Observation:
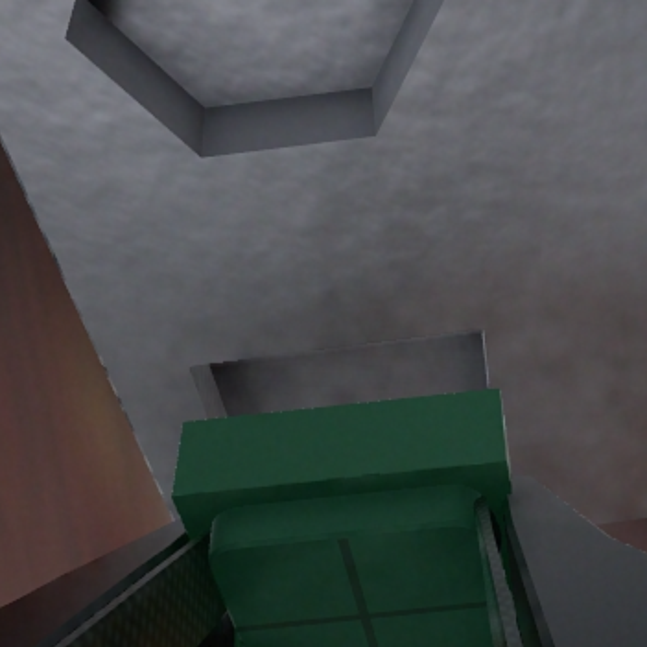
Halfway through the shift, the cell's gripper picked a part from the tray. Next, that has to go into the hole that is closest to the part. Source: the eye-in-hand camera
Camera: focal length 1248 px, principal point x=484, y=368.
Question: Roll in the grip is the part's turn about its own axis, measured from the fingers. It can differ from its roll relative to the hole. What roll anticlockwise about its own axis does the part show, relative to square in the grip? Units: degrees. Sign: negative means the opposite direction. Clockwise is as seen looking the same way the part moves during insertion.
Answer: 0
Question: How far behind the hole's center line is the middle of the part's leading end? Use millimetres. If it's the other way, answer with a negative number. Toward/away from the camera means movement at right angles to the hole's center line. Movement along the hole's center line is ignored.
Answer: -19.9
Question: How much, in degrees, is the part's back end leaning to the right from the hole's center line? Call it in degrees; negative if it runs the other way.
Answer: -3
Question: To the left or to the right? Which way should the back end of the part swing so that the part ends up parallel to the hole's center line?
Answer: Right
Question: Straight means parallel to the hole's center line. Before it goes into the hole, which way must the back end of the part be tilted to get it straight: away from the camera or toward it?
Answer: The back end must be tilted 3° away from the camera.
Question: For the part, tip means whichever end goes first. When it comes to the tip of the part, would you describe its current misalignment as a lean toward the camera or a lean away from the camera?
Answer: Away
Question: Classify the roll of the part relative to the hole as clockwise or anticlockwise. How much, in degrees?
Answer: Anticlockwise, 1 degree
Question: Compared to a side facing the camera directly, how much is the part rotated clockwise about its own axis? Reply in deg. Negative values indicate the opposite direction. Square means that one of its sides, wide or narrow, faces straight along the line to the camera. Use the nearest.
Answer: -10
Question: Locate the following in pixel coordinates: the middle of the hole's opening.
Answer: x=358, y=439
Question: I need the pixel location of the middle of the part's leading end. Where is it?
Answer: x=366, y=504
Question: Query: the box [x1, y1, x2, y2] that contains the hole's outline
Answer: [188, 328, 501, 533]
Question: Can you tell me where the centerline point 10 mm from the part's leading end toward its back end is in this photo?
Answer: x=365, y=582
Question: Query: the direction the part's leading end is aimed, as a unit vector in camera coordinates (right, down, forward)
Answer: [-0.06, -0.71, 0.71]
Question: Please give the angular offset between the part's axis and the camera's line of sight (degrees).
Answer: 51 degrees
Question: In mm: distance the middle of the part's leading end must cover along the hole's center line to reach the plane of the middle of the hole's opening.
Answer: 24.9 mm
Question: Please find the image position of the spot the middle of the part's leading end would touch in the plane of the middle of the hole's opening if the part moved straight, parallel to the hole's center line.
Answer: x=357, y=334
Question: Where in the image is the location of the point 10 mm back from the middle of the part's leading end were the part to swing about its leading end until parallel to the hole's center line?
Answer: x=370, y=585
